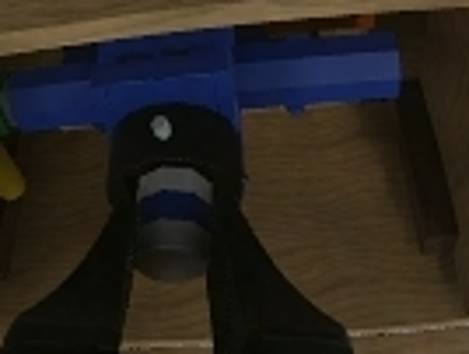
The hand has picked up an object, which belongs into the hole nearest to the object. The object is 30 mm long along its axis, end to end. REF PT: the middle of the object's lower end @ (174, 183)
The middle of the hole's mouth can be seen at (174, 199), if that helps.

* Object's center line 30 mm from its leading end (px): (171, 269)
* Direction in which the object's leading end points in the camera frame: [0.06, -0.81, 0.59]
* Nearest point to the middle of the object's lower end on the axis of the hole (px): (174, 201)
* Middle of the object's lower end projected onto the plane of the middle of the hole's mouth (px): (174, 181)

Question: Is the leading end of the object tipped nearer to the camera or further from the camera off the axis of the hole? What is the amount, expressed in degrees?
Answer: 0°

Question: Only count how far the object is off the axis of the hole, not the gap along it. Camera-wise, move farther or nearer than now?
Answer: Farther

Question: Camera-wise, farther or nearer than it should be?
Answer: Nearer
